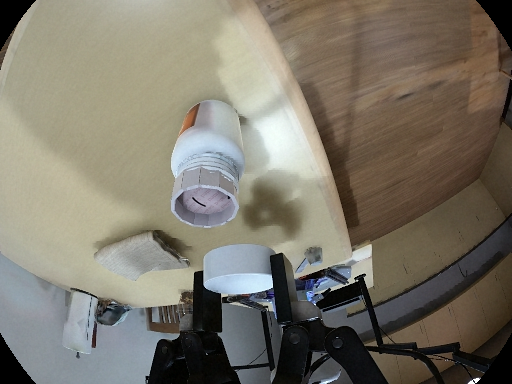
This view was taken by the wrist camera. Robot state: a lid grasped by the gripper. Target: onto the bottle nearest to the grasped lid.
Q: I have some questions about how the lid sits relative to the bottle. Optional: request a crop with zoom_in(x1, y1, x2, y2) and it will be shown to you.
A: zoom_in(100, 130, 310, 340)
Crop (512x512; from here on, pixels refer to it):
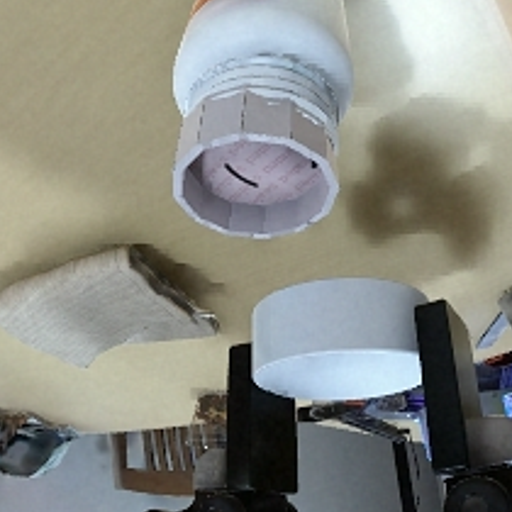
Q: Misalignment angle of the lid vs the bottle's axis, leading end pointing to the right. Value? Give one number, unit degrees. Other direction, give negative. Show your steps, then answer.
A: Leading end at [342, 316]
10 mm back along its center line: [344, 354]
If it were straight, that would be at [345, 353]
The difference has a component of 1.0 px to the left
At about 4.17 px/mm, that's 1.0 / 4.17 = 0.2 mm
Its tail end leans asin(0.2 / 10) = 1° that way, so its leading end points to the right
Answer: 1
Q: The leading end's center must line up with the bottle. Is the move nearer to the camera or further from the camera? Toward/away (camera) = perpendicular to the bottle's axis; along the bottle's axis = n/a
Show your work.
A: Leading end at [342, 316], bottle at [254, 193]
Gap along the axis ≈ 19.4 mm
Pushed straight on, it lands at [335, 250]
Its miss has a component of 58.9 px further from the camera
Scale that way ≈ 2.27 px/mm
Offset = 58.9 / 2.27 = 25.9 mm
Answer: nearer
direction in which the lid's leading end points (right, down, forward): [-0.10, -0.74, 0.66]
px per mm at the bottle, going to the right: 4.4
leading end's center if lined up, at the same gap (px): [252, 269]
